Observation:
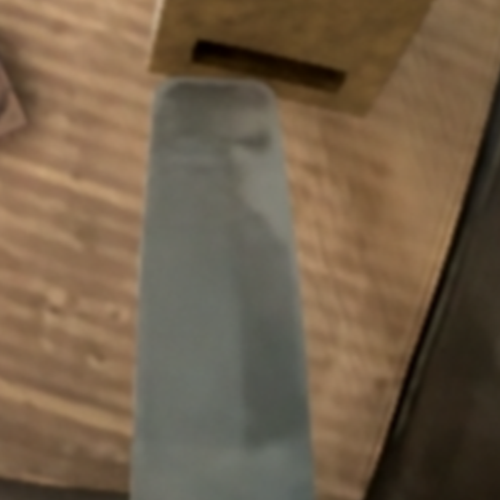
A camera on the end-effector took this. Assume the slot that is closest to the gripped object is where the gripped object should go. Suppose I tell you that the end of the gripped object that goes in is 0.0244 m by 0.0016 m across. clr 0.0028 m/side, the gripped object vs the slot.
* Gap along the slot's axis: 4.0 mm

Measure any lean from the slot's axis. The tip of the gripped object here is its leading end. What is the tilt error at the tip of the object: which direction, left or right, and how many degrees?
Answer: Left, 5°

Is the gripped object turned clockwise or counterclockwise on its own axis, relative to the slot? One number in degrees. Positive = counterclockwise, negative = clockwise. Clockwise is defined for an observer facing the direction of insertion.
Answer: 8

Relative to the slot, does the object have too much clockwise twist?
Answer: No.

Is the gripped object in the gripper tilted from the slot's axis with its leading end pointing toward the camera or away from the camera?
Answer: Away

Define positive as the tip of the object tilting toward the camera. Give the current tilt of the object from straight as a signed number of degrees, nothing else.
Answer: -6

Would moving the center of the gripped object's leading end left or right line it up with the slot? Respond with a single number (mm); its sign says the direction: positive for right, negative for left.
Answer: 9.8

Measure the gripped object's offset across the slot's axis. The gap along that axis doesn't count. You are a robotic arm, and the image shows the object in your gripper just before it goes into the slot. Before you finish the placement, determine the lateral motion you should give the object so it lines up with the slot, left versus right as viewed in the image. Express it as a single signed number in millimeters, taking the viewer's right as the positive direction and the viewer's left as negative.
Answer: +9.8 mm
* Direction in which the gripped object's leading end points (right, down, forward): [0.03, -0.88, 0.47]
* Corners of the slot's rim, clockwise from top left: x=195, y=37, x=350, y=72, x=337, y=94, x=188, y=62
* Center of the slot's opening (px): x=269, y=66
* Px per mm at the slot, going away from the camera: 3.5
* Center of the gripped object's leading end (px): x=215, y=80
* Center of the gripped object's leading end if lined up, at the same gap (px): x=268, y=81
